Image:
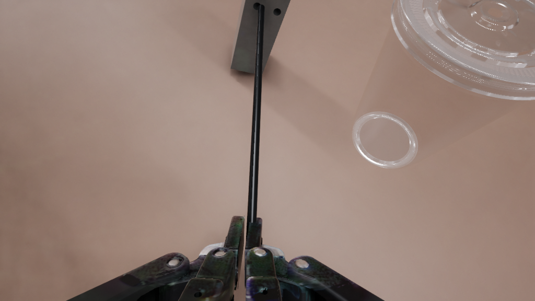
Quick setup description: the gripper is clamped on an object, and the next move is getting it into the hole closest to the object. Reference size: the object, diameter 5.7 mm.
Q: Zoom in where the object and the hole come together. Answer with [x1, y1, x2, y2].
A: [200, 0, 300, 100]
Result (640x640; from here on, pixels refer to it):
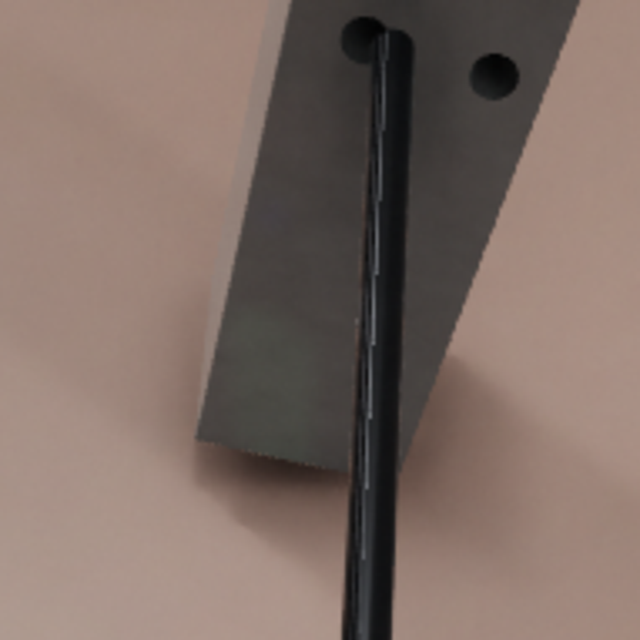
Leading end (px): x=393, y=48
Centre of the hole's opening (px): x=365, y=41
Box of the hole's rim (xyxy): [340, 16, 391, 65]
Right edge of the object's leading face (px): x=414, y=49
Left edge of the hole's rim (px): x=339, y=39
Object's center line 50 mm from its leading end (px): x=379, y=343
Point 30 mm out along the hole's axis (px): x=358, y=192
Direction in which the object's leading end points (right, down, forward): [0.02, -0.93, 0.37]
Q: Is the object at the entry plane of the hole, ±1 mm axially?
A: No
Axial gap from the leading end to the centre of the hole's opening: 6.0 mm
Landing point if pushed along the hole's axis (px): x=394, y=19
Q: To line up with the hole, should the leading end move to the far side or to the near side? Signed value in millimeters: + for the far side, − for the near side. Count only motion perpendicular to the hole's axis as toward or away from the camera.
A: 3.4
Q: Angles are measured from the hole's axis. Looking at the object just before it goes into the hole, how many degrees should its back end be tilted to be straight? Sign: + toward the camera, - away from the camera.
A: +4.5°
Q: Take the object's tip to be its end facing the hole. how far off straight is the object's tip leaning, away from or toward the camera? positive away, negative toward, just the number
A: -4.5°
